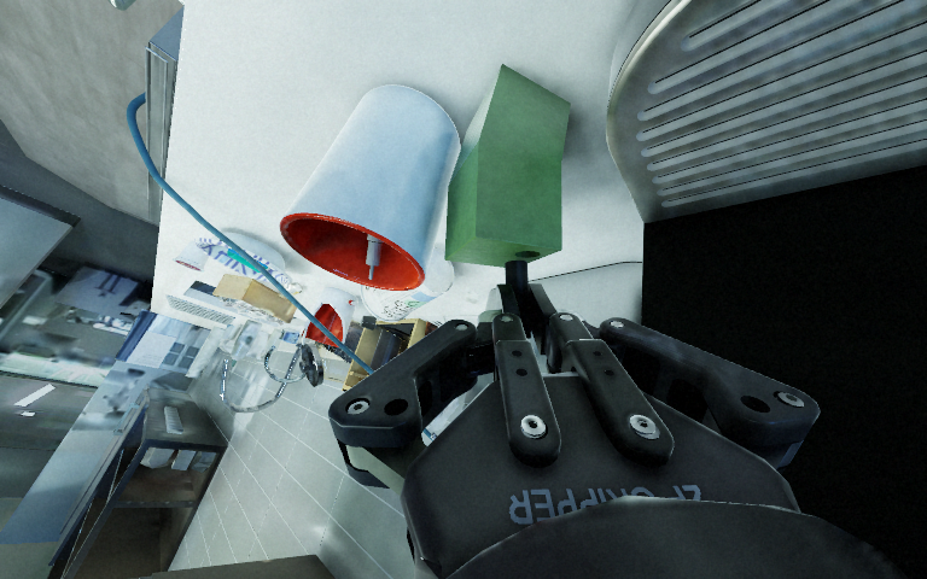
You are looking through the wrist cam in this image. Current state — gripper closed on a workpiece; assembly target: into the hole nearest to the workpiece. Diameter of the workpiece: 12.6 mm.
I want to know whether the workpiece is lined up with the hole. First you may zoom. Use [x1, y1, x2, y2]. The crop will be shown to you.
[460, 200, 590, 330]
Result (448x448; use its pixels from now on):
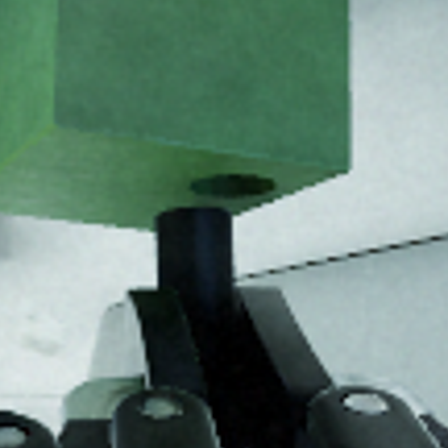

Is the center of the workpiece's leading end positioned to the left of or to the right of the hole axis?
Left

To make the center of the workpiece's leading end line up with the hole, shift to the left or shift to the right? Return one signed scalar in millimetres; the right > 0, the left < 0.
6.1

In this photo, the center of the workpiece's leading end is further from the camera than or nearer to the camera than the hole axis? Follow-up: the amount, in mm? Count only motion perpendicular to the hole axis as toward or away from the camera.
Hard to tell from this view: probably between 3.0 mm nearer and 8.0 mm further. A closer look or another angle would help.

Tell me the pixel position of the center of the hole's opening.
(232, 186)

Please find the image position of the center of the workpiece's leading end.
(192, 215)

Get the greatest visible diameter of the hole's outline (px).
89

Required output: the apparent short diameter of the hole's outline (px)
23

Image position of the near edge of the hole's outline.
(233, 174)

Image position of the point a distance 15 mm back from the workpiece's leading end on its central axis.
(196, 306)

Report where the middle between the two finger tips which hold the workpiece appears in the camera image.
(199, 339)

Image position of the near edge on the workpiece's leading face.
(192, 205)

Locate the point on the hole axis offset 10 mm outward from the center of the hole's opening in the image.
(231, 248)

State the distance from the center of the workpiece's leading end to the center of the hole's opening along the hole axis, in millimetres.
3.3

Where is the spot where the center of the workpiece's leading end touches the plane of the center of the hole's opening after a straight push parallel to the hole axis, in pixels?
(193, 195)

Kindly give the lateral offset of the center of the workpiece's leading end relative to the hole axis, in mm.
8.2
